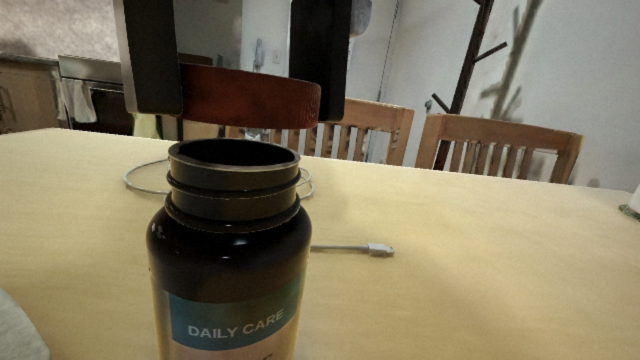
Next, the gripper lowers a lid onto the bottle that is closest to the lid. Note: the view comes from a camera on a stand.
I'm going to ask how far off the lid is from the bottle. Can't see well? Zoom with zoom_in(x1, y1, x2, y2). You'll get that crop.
zoom_in(90, 0, 380, 290)
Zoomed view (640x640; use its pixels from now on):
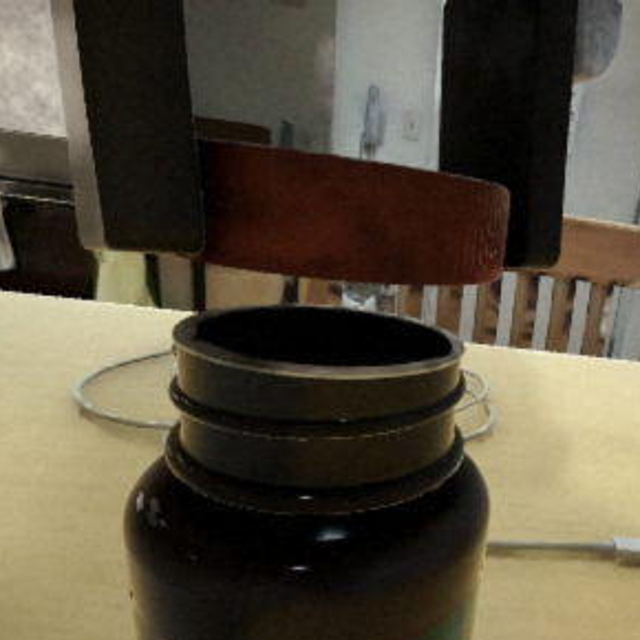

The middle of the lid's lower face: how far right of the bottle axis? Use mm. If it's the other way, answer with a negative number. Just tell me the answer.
1.2

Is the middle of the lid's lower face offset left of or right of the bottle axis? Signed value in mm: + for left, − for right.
-1.2

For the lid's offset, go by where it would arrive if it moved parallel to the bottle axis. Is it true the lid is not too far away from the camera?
No

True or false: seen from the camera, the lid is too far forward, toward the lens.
False

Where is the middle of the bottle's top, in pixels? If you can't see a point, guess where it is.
[330, 330]

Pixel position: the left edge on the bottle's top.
[174, 320]

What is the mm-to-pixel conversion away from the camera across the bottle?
1.8

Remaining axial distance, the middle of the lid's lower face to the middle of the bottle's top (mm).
9.2 mm

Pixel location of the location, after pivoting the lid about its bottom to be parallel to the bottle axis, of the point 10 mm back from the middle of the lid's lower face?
[345, 173]

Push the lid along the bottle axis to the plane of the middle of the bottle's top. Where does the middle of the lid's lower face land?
[340, 327]

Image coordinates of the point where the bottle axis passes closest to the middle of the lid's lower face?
[332, 258]

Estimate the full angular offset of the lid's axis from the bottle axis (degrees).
0°
